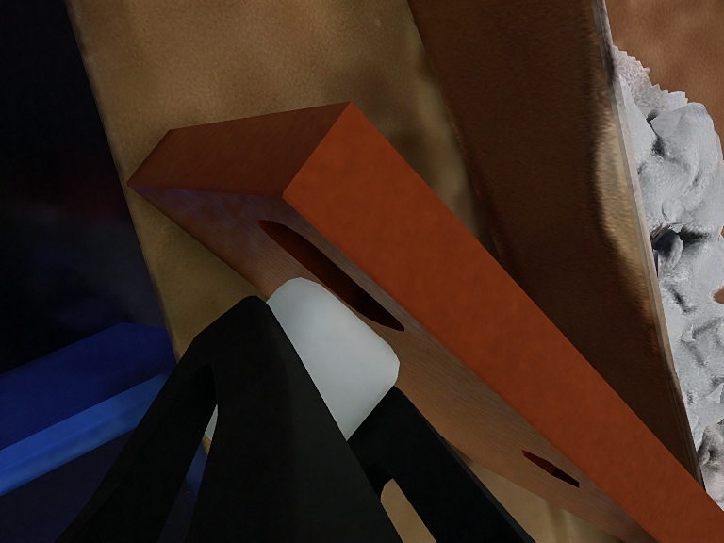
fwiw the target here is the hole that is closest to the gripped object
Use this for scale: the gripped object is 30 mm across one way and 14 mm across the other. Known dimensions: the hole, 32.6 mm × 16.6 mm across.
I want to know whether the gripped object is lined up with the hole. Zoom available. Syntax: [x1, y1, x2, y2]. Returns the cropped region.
[140, 90, 540, 490]
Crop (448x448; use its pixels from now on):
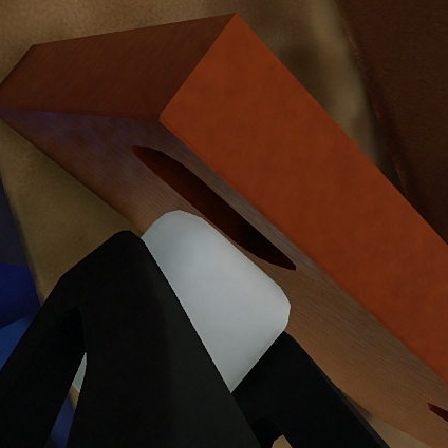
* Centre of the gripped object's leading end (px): (242, 254)
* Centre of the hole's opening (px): (215, 210)
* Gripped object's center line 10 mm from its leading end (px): (200, 303)
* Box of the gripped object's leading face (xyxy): [184, 203, 295, 299]
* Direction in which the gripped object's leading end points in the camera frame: [0.65, -0.76, 0.08]
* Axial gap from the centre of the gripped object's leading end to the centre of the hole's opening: 3.3 mm
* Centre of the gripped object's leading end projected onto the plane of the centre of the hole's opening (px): (254, 236)
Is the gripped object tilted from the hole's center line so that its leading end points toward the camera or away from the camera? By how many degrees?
Toward, 9°
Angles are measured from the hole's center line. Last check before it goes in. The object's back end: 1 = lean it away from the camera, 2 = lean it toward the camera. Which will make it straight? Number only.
2
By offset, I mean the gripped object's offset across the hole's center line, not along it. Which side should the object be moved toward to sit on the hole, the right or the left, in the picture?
left
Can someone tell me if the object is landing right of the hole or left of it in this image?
It's landing right of it.
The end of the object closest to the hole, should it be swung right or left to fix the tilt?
It should be swung left.
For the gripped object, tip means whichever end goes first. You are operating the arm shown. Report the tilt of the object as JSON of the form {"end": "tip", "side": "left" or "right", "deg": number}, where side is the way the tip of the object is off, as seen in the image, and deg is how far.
{"end": "tip", "side": "right", "deg": 6}
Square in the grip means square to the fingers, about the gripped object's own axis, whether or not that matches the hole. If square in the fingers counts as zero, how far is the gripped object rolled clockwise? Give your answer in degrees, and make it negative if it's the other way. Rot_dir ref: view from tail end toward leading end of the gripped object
17
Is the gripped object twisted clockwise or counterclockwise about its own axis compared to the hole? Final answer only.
Clockwise
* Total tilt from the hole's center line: 11°
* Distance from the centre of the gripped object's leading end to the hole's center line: 7.3 mm
